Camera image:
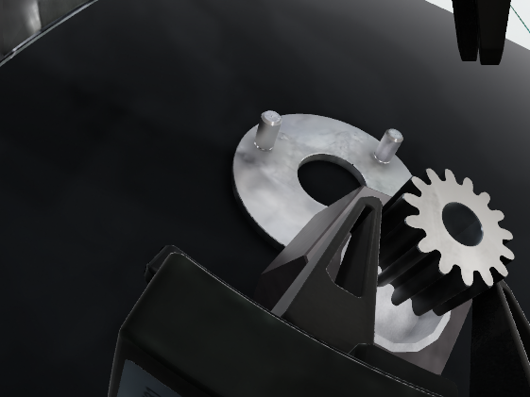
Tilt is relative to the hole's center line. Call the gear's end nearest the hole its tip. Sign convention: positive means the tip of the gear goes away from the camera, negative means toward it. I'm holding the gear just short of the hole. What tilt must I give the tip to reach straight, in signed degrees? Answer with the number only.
-3
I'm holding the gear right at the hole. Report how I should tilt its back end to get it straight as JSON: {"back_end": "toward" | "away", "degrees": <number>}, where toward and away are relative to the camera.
{"back_end": "away", "degrees": 3}
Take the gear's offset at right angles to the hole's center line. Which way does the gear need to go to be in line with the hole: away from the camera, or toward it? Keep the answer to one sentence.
It needs to go away from the camera.
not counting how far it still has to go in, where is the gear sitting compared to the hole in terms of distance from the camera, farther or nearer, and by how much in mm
nearer, 2.3 mm
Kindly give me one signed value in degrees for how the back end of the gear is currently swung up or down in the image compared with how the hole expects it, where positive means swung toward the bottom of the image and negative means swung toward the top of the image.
-12°
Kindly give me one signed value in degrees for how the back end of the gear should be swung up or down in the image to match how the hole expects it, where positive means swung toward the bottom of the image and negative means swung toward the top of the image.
+12°
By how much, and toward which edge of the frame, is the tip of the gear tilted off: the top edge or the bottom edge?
12° toward the bottom edge
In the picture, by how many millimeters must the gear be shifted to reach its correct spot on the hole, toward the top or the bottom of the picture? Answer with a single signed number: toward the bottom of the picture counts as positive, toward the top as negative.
+5.9 mm
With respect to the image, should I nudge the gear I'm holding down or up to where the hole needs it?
down
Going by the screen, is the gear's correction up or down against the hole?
The correction is down on the screen.
